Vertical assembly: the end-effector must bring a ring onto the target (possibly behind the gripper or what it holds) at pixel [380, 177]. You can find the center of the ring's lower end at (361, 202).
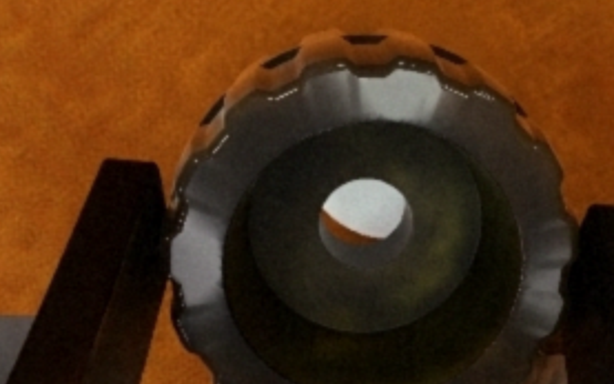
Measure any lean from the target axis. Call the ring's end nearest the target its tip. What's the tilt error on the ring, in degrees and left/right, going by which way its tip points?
9° left
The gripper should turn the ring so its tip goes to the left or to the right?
So the tip goes to the right.
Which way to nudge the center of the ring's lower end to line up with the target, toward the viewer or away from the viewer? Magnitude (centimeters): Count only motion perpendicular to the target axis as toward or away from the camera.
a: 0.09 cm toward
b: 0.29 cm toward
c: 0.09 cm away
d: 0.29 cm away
b
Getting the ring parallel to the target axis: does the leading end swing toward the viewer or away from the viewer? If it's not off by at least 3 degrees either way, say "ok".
Toward
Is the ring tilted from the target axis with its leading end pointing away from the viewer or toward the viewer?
Away
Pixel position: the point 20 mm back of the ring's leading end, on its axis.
(369, 240)
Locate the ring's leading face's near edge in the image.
(416, 34)
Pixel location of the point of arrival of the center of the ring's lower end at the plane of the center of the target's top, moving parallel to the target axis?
(367, 187)
